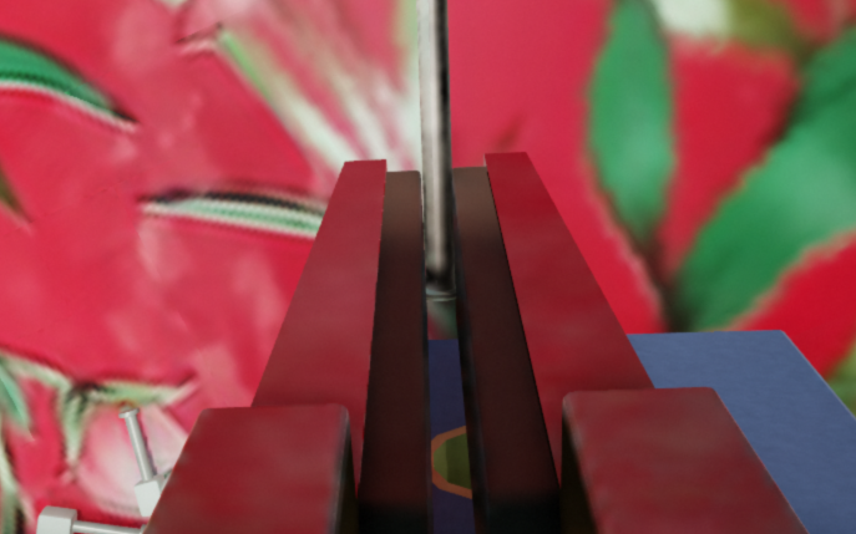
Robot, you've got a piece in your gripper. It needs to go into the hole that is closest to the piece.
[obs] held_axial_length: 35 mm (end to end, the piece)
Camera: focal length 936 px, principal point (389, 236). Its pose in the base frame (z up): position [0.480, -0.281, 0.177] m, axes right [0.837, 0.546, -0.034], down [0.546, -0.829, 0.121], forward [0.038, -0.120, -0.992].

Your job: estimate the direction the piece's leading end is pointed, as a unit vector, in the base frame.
[0.57, -0.81, -0.12]

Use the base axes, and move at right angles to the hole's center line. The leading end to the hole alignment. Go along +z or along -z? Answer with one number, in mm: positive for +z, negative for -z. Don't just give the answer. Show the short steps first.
Move right ≈ 3.8 mm, along [0.82, 0.57, 0.04]
Move to the far side ≈ 1.6 mm, along [-0.10, 0.21, -0.97]
z: 3.8 × 0.04 + 1.6 × -0.97 = -1.4 mm
=> -1.4

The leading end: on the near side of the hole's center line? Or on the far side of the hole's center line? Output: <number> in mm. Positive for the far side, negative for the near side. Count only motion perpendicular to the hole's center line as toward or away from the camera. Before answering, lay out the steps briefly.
Leading end at (440, 294), hole at (484, 459)
Gap along the axis ≈ 18.6 mm
Pushed straight in, it lands at (445, 469)
Its miss has a component of 9.6 px to the near side
Scale that way ≈ 5.87 px/mm
Offset = 9.6 / 5.87 = 1.6 mm
=> -1.6

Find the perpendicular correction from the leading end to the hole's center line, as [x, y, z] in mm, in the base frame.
[3.0, 2.5, -1.4]

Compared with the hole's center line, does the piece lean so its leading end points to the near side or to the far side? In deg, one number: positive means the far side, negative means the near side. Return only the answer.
-7

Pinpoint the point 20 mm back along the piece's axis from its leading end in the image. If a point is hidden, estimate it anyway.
(434, 70)

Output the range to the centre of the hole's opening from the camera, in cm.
9.5 cm

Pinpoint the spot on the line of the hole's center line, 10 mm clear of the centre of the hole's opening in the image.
(483, 369)

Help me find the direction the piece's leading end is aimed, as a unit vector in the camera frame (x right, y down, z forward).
[0.04, 0.97, 0.24]

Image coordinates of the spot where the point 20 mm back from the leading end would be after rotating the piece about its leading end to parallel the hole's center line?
(434, 73)

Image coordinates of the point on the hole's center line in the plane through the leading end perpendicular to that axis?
(482, 286)
